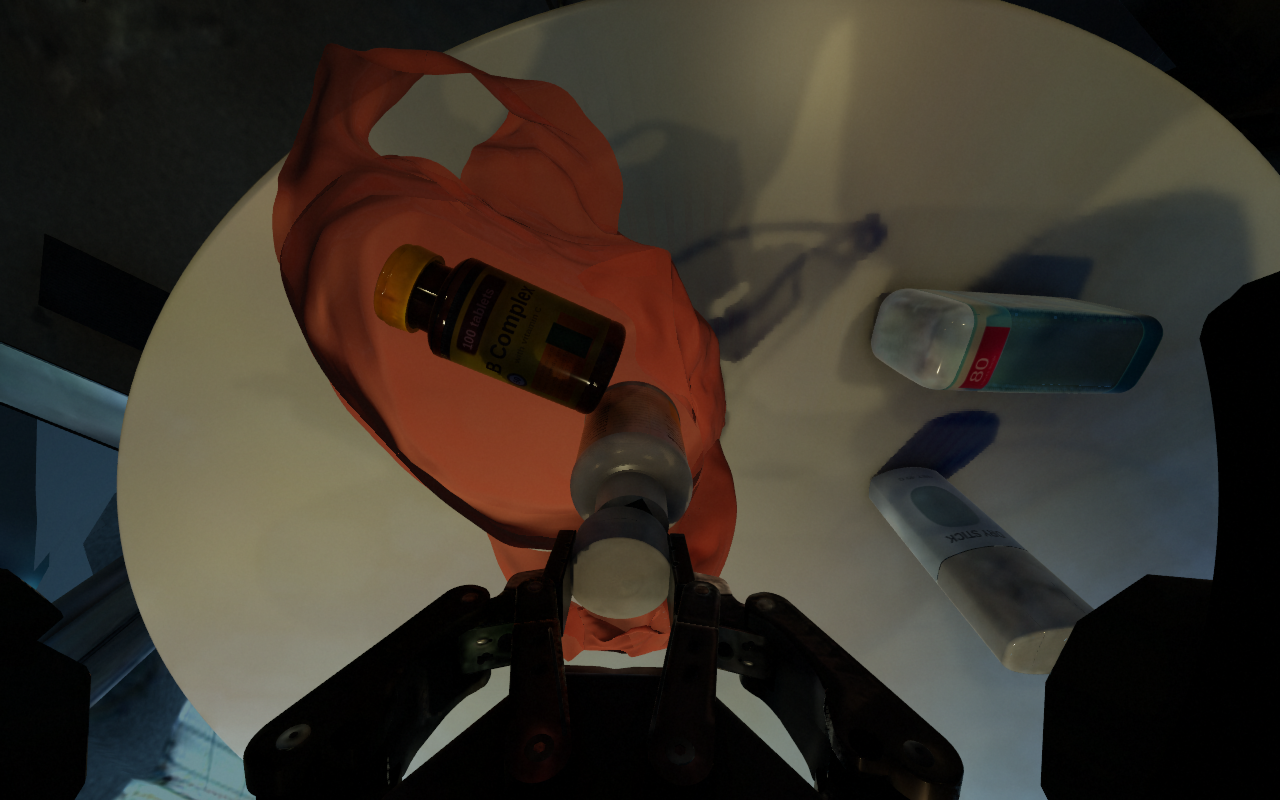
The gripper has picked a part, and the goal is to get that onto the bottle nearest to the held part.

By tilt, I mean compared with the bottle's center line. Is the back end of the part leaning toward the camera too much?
Yes
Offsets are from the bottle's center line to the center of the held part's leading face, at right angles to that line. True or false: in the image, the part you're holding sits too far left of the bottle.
True
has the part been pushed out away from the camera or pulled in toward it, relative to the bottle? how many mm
pushed out away from the camera, 7.4 mm
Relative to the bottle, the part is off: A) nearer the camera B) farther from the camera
B
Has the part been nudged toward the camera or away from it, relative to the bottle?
Away from it
